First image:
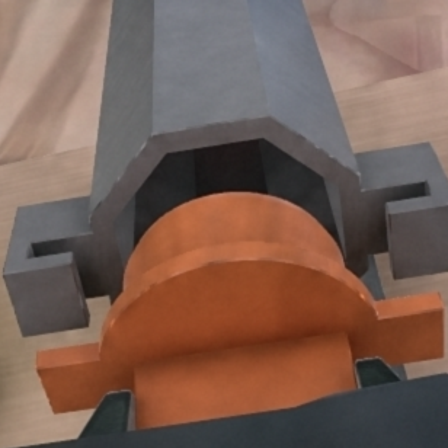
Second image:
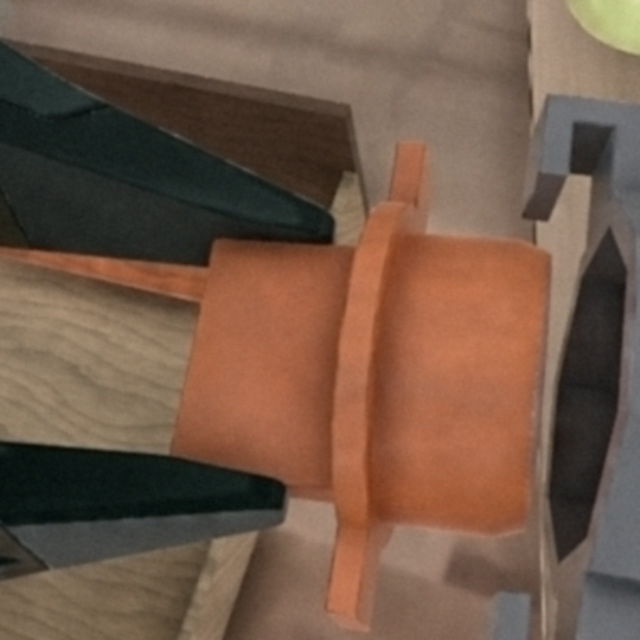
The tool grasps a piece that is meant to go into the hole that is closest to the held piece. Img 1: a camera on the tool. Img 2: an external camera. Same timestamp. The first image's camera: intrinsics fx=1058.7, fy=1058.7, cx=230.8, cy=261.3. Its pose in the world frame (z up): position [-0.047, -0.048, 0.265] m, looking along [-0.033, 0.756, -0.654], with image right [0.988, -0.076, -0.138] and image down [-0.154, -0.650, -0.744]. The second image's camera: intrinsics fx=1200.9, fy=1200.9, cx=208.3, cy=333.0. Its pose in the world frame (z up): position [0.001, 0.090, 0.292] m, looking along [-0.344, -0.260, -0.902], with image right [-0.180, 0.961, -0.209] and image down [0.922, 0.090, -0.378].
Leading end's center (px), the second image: (539, 391)
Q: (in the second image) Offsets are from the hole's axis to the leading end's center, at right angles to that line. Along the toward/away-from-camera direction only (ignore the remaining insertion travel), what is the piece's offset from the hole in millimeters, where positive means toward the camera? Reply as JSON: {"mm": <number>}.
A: {"mm": -1.9}
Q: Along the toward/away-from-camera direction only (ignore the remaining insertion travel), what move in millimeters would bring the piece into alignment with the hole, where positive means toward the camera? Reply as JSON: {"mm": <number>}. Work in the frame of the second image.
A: {"mm": 1.9}
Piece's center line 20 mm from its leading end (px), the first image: (242, 354)
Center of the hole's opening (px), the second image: (583, 395)
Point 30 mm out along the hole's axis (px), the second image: (345, 361)
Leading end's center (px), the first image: (233, 269)
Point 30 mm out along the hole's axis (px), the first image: (243, 346)
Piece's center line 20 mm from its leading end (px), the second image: (383, 376)
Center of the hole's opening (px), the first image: (232, 244)
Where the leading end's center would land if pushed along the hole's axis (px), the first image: (231, 254)
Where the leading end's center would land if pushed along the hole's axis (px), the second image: (580, 397)
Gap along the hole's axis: 5.2 mm
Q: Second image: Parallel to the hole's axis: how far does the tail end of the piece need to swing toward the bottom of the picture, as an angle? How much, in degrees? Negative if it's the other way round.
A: -3
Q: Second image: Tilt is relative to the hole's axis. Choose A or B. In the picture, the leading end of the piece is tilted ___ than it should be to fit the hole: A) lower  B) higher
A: B
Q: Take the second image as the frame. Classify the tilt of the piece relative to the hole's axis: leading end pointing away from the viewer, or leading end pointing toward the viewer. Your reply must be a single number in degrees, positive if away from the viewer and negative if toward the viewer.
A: -10
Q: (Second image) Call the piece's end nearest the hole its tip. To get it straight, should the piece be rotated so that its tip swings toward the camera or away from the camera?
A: Away from the camera
